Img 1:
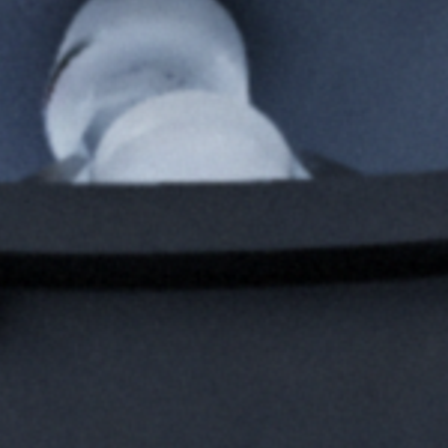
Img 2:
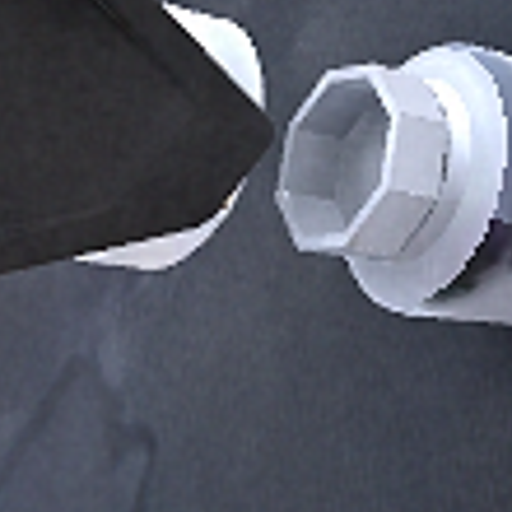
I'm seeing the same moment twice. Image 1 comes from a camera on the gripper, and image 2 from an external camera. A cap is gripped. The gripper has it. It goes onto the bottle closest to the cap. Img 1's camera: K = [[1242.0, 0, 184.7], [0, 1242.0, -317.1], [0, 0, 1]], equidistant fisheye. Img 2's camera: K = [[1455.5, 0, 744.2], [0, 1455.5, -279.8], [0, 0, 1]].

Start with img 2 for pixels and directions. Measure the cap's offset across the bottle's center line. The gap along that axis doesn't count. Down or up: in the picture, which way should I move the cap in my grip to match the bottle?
up
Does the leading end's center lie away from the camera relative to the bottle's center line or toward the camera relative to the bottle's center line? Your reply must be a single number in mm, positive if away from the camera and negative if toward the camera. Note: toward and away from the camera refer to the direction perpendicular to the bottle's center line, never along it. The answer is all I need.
8
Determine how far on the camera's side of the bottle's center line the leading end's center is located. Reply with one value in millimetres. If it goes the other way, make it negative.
-8
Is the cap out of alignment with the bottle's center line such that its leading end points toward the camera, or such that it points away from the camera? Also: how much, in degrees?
0°
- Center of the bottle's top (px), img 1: (141, 155)
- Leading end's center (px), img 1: (192, 178)
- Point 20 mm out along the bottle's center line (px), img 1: (134, 217)
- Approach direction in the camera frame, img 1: [0.01, -0.04, 1.00]
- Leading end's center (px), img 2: (196, 142)
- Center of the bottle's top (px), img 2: (335, 155)
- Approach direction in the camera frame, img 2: [0.61, 0.37, 0.70]
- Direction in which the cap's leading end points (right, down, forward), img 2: [0.61, 0.38, 0.69]
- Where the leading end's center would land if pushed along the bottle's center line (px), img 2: (293, 161)
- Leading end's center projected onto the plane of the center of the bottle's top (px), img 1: (193, 139)
